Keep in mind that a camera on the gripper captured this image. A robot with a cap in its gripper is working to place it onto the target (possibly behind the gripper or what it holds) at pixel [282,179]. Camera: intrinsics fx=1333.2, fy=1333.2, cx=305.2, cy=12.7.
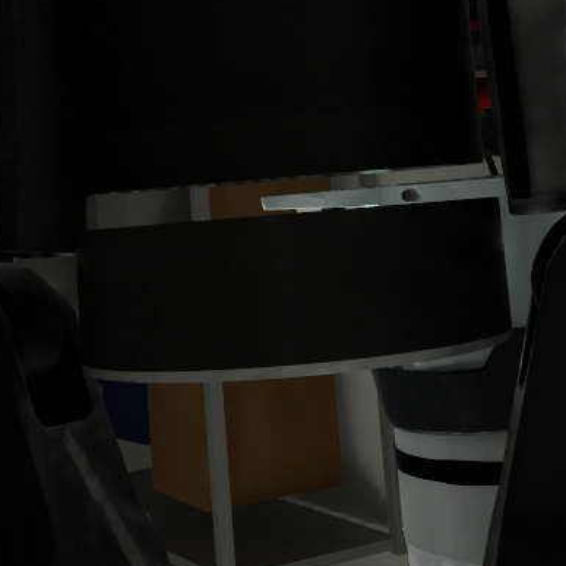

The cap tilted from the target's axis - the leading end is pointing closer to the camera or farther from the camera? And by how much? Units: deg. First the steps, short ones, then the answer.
Leading end at (287, 214)
10 mm back along its center line: (295, 320)
If it were straight, that would be at (295, 320)
The difference has a component of 0.2 px closer to the camera
At about 0.99 px/mm, that's 0.2 / 0.99 = 0.2 mm
Its rear end leans asin(0.2 / 10) = 1° that way, so its leading end points farther from the camera
=> 1° farther
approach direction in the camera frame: [-0.08, -0.99, 0.13]
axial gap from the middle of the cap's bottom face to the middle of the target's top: 3.3 mm
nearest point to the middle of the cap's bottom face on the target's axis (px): (285, 213)
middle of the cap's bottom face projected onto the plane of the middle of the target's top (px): (284, 179)
